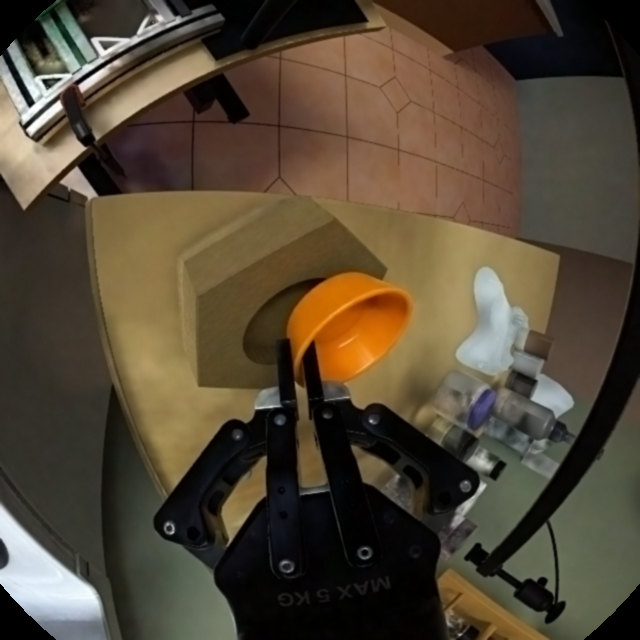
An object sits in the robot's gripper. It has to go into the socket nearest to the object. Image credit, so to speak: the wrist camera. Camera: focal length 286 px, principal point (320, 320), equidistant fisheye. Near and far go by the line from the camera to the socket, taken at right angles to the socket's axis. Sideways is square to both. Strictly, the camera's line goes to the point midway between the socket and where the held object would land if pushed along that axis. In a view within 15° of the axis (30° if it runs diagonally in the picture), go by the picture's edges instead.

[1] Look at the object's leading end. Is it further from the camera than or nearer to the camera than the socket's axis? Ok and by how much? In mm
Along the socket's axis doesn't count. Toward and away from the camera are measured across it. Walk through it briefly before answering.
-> Leading end at (332, 312), socket at (297, 325)
Gap along the axis ≈ 10.6 mm
Pushed straight in, it lands at (322, 301)
Its miss has a component of 4.0 px nearer to the camera
Scale that way ≈ 0.89 px/mm
Offset = 4.0 / 0.89 = 4.5 mm
Final answer: 4.5 mm nearer
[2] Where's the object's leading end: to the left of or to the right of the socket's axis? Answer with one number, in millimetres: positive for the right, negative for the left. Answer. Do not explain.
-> 21.6
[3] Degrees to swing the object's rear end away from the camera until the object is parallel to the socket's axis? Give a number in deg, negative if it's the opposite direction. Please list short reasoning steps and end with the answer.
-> Leading end at (332, 312)
20 mm back along its center line: (350, 336)
If it were straight, that would be at (352, 336)
The difference has a component of 0.9 px nearer to the camera
At about 0.76 px/mm, that's 0.9 / 0.76 = 1.2 mm
Its rear end leans asin(1.2 / 20) = 3° that way, so its leading end points further from the camera
Final answer: 3
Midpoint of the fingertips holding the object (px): (295, 348)
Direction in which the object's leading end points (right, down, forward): [-0.49, -0.67, 0.56]
